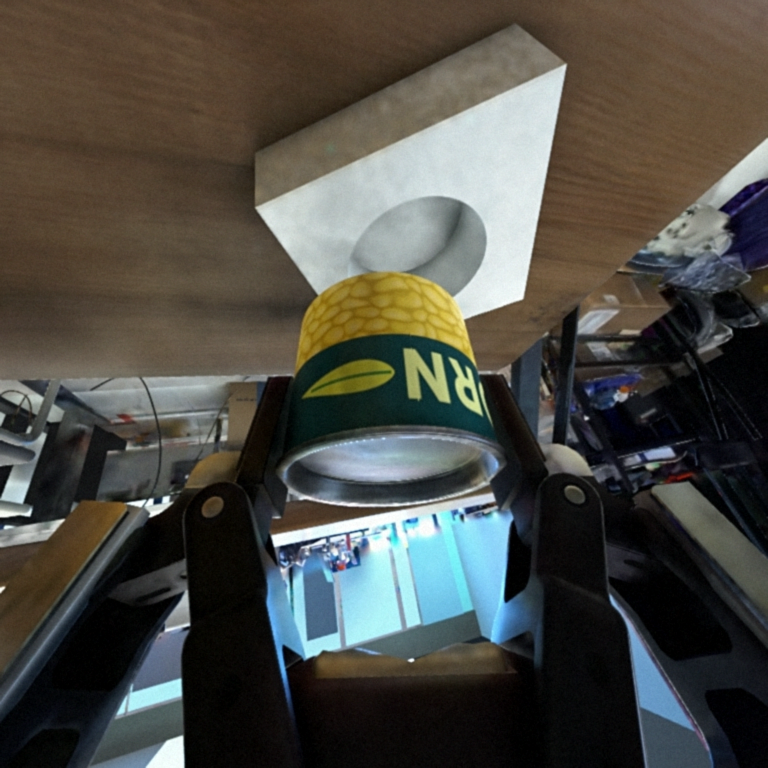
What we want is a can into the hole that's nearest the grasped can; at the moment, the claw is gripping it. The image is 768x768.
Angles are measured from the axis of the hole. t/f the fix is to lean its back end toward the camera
false

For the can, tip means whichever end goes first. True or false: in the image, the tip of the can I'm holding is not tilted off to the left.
True

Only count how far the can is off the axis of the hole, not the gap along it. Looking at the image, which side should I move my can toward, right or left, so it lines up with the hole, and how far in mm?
Right, 22.6 mm
